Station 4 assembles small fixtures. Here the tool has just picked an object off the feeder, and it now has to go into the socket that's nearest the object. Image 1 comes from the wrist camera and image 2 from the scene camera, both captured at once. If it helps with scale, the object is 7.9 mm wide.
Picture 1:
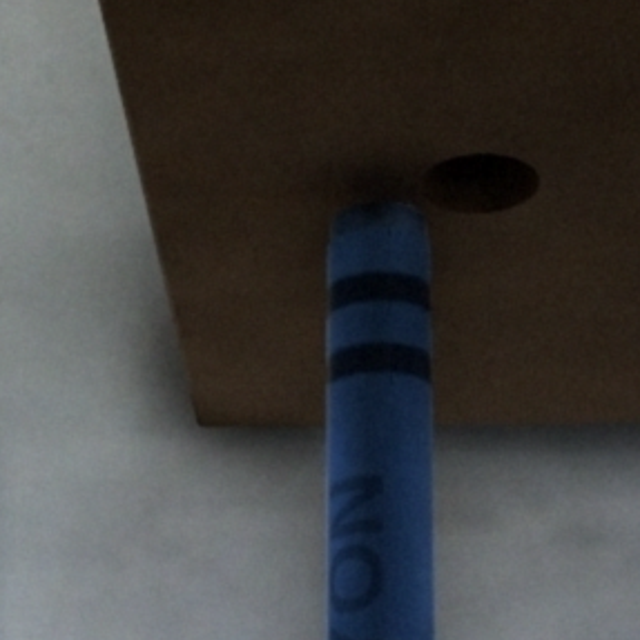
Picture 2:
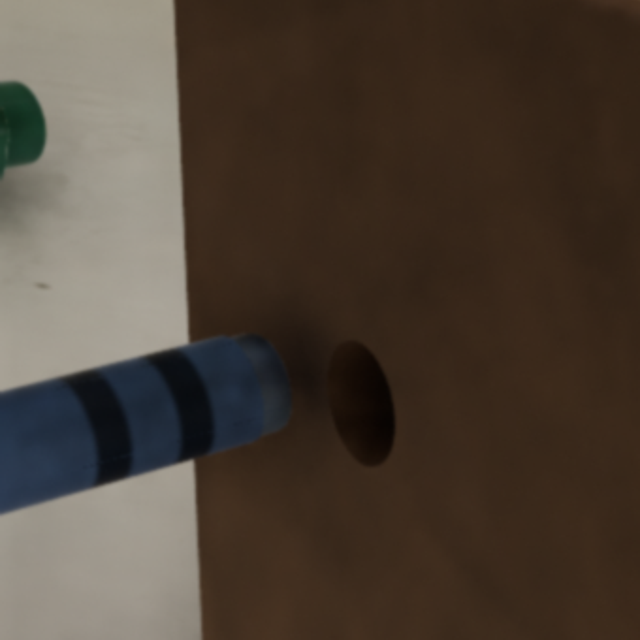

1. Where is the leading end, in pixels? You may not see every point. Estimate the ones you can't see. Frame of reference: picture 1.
[378, 218]
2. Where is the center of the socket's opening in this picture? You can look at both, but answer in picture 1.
[479, 184]
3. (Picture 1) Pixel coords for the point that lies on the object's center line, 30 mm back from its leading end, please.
[380, 586]
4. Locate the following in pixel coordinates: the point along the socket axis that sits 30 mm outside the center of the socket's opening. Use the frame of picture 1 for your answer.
[480, 542]
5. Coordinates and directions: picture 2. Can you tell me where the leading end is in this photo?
[268, 380]
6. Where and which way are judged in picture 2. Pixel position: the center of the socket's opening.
[360, 403]
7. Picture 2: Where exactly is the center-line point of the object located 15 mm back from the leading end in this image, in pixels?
[60, 436]
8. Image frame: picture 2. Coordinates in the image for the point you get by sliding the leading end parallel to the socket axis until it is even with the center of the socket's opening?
[305, 373]
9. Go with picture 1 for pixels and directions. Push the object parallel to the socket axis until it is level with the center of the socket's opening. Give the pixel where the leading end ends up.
[378, 186]
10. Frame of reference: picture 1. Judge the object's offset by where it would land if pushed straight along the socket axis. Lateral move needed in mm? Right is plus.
7.7 mm
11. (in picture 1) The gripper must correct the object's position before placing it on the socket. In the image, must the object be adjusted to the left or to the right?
To the right
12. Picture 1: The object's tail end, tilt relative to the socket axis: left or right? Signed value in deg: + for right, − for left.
+1
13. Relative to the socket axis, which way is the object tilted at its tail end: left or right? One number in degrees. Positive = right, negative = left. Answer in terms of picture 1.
+1
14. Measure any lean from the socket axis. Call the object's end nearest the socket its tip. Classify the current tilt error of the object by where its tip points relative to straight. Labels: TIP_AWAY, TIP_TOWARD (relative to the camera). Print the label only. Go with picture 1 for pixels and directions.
TIP_TOWARD
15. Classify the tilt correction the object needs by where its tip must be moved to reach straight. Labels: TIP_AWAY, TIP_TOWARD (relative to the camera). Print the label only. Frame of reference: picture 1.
TIP_AWAY
